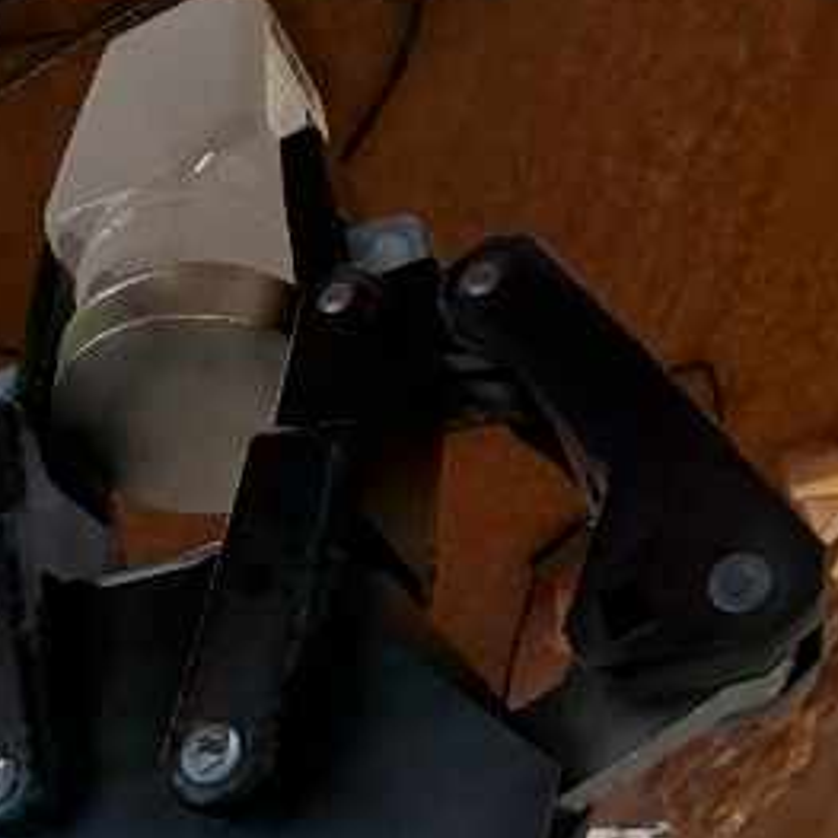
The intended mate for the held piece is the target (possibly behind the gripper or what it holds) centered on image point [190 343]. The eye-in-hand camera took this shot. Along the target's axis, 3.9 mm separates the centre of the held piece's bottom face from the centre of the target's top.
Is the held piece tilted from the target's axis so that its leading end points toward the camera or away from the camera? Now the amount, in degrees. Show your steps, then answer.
If it were straight, the held piece would be seen about 40° from end-on
It's seen about 46° from end-on
Its tail end leans 46 - 40 = 6° away from the camera, so its leading end points toward the camera
Final answer: 6 degrees toward
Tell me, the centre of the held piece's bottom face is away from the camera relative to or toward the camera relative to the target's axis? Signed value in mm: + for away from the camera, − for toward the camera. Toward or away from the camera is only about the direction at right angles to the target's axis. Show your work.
Leading end at (205, 374), target at (190, 343)
Gap along the axis ≈ 3.9 mm
Pushed straight on, it lands at (206, 358)
Its miss has a component of 14.2 px away from the camera
Scale that way ≈ 5.07 px/mm
Offset = 14.2 / 5.07 = 2.8 mm
Final answer: +2.8
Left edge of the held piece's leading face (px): (57, 363)
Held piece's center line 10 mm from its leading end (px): (201, 424)
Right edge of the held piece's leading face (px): (353, 382)
